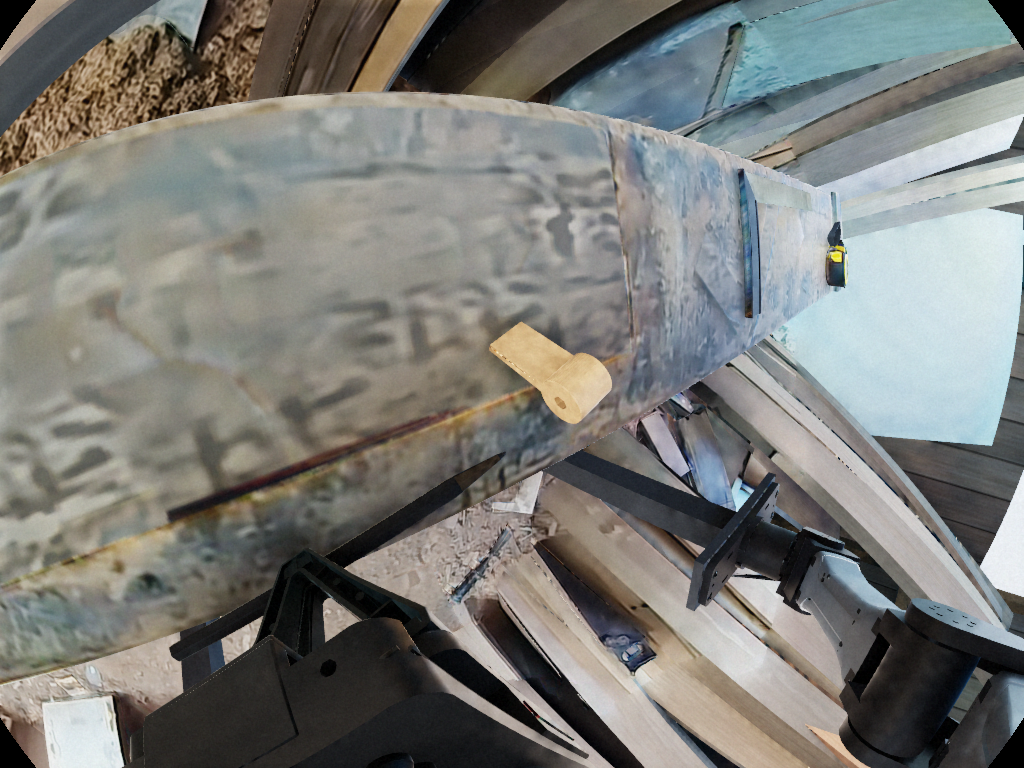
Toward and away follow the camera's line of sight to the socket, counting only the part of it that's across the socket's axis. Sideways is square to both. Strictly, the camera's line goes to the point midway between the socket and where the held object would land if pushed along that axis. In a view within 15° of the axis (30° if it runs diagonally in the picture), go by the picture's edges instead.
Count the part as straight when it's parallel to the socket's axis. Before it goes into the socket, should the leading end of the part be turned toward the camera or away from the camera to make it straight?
away
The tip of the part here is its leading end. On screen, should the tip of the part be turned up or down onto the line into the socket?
up
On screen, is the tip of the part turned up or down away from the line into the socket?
down
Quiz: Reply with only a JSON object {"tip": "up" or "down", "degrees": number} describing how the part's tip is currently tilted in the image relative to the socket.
{"tip": "down", "degrees": 8.3}
